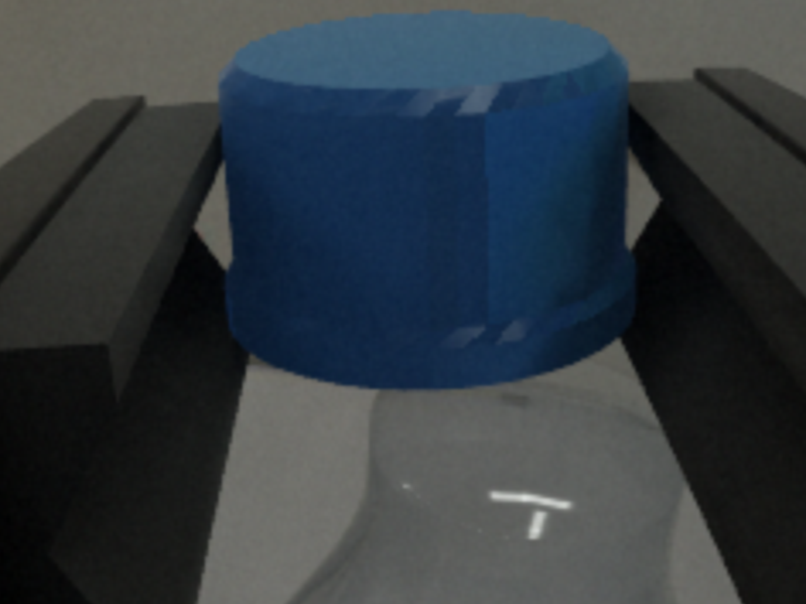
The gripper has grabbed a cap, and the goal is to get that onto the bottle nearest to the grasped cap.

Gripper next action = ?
Tilt the cap's top 8 degrees right and 6 degrees to the near side, pivoting on its leading end. Shift the cap 0.0094 m right and 0.0059 m to the near side. Then slide it straight on.
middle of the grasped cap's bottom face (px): (431, 300)
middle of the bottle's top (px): (532, 433)
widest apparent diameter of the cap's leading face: 408 px
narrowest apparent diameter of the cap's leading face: 160 px
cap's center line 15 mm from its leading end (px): (424, 119)
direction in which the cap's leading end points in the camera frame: [0.03, 0.89, 0.45]
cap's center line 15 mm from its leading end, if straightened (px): (450, 128)
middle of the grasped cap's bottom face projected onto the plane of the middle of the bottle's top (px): (422, 377)
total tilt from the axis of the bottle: 10 degrees
